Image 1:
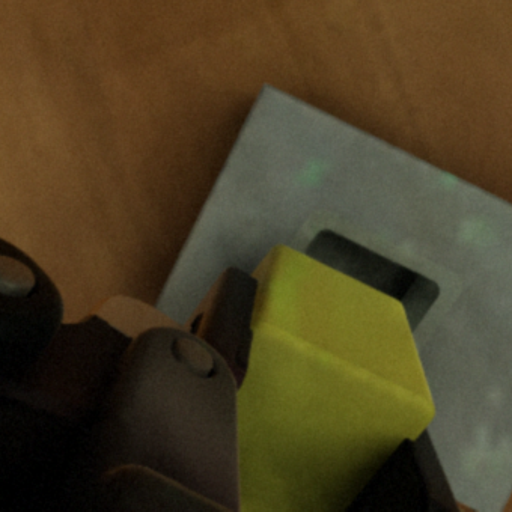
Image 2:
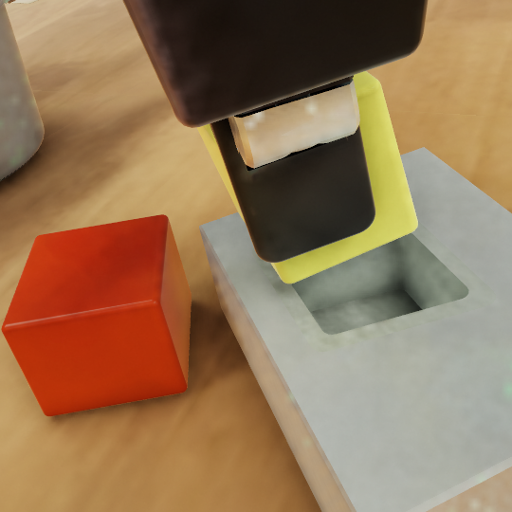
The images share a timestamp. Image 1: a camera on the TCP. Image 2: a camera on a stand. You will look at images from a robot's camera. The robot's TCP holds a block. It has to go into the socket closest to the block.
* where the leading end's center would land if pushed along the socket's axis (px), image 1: (297, 313)
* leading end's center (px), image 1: (298, 325)
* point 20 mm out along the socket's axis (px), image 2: (355, 191)

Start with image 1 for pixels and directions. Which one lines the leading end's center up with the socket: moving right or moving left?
right

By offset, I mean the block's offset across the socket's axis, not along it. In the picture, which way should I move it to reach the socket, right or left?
right
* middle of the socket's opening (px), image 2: (364, 271)
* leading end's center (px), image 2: (323, 221)
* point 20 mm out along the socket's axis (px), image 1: (352, 341)
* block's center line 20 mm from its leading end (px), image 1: (293, 382)
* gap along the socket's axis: 9 mm
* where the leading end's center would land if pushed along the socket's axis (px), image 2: (328, 256)

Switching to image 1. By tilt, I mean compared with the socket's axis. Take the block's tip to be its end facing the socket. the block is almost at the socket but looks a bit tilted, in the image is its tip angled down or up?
its tip is angled up.

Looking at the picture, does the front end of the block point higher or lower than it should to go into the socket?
higher
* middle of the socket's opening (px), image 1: (342, 312)
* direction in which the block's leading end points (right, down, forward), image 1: [0.04, -0.17, 0.99]

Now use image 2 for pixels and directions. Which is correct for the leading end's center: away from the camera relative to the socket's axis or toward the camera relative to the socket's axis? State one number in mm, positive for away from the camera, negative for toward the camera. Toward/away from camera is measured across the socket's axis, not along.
6
